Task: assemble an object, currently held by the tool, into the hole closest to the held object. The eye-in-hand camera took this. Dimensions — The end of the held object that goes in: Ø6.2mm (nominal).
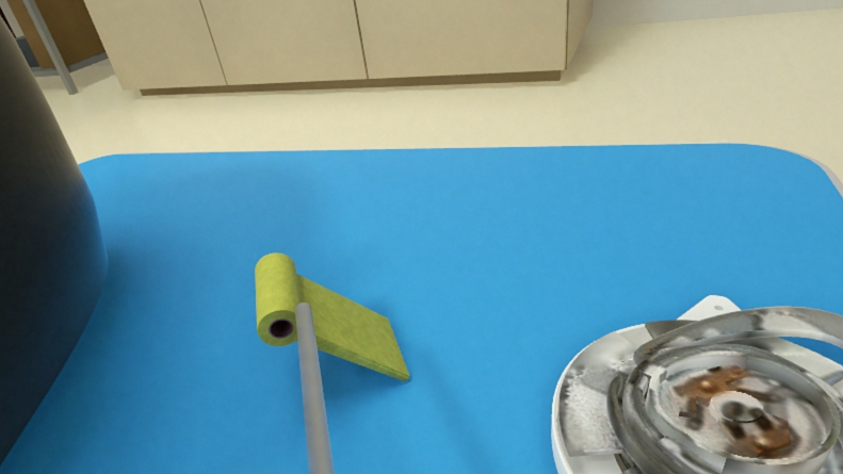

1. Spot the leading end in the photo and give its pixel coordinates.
(303, 308)
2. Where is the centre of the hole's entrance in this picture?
(281, 328)
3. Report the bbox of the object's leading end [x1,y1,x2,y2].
[295, 301, 311, 315]
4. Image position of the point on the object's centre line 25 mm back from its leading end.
(308, 350)
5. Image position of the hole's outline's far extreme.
(282, 336)
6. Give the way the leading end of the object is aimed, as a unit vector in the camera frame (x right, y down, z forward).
[-0.16, -0.42, 0.89]
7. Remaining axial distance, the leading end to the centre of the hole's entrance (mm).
1.4 mm
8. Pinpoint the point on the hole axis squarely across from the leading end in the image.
(281, 331)
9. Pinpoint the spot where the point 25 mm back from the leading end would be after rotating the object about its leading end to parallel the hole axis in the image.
(310, 356)
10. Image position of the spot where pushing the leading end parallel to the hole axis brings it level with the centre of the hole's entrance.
(302, 306)
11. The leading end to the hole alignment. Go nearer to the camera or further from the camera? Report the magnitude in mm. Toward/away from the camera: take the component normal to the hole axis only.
8.9 mm further
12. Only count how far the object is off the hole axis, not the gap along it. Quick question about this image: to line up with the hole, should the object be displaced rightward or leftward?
It should be displaced leftward.
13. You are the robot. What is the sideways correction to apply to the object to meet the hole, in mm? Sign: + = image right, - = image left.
-9.0 mm
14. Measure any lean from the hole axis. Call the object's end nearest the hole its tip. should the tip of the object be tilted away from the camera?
no
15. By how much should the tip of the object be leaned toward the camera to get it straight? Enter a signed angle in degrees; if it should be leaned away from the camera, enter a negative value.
6°
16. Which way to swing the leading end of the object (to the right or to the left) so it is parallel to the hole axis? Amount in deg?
1° left
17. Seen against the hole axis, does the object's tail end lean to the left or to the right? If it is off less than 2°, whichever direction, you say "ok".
ok
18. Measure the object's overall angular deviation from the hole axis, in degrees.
6
